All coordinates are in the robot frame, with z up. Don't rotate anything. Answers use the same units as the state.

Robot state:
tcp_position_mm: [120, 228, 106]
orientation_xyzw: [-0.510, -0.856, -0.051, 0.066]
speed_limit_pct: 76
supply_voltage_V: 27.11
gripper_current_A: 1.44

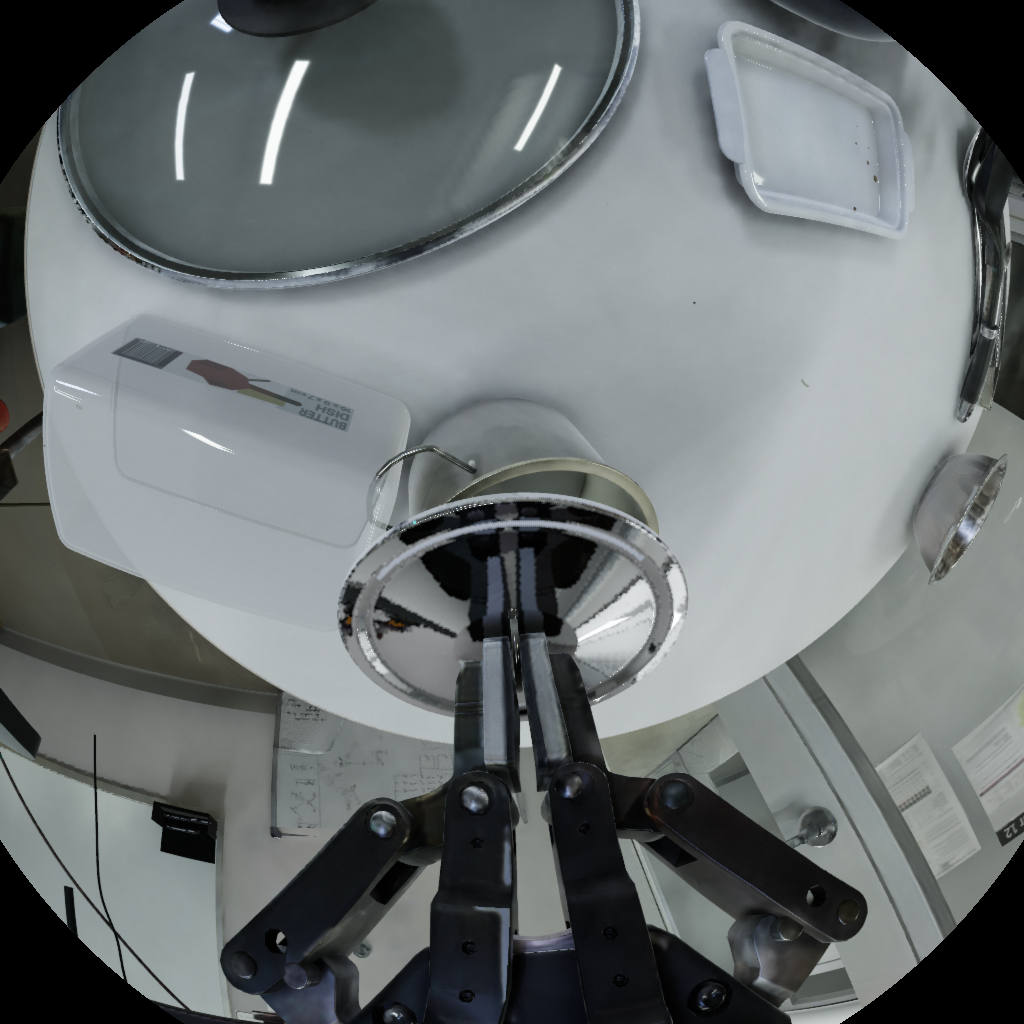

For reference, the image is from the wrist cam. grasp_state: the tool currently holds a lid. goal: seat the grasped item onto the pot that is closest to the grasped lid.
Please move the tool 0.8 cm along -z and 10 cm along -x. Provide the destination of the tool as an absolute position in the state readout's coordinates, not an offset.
[20, 228, 98]
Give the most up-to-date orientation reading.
[-0.510, -0.856, -0.051, 0.066]
